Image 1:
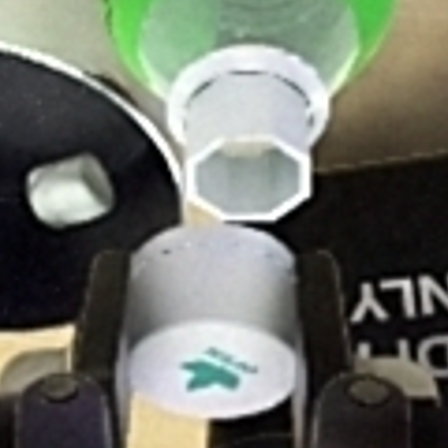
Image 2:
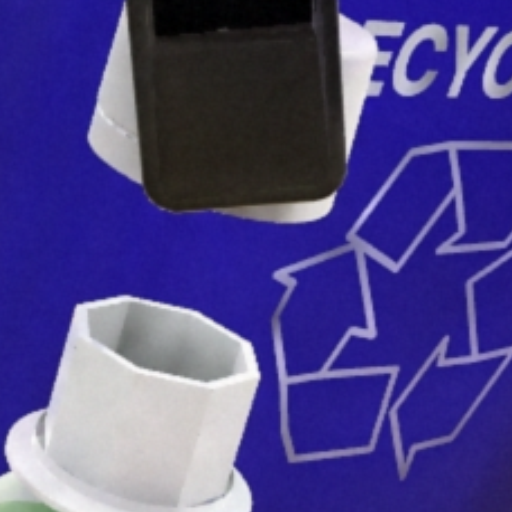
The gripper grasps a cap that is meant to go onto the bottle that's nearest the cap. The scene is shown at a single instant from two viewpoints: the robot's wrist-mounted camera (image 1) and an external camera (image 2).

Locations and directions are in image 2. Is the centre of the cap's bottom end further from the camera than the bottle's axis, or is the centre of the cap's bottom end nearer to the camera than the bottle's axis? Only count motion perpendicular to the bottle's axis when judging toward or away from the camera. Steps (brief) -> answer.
Image 2: leading end at (209, 171), bottle at (167, 340)
Image 1: leading end at (213, 276), bottle at (247, 179)
Let g be the gap along the axis, d the offset away from image 2's camera, and s the offset to the right in image 2
s ≈ -0.8 mm
In image 2 it looks 20.5 mm out along the axis: 0.92 g + 0.38 d = 20.5
In image 1 it looks -6.0 mm across the axis (right is positive): 0.99 d - 0.17 s = -6.0
Solving: g = 24.8 mm, d = -6.2 mm
=> nearer
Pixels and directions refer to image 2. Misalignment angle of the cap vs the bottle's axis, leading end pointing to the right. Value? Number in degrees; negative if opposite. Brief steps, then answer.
Leading end at (209, 171)
10 mm back along its center line: (232, 93)
If it were straight, that would be at (231, 93)
The difference has a component of 0.7 px to the right
At about 8.59 px/mm, that's 0.7 / 8.59 = 0.1 mm
Its tail end leans asin(0.1 / 10) = 1° that way, so its leading end points to the left
=> -1
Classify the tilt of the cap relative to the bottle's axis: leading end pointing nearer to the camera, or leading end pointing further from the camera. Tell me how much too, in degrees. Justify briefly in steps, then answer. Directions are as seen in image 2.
If it were straight, the cap would be seen about 73° from end-on
It's seen about 73° from end-on
Its tail end leans 73 - 73 = 0°
=> 0°
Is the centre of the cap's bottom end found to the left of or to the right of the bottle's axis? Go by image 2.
left
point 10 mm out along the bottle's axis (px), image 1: (247, 219)
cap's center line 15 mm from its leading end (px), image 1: (212, 346)
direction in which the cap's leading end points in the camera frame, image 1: [0.05, -0.81, 0.58]
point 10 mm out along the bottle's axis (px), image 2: (187, 268)
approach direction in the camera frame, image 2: [-0.25, 0.93, 0.28]
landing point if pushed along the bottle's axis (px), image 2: (155, 357)
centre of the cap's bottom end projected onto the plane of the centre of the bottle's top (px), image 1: (215, 173)
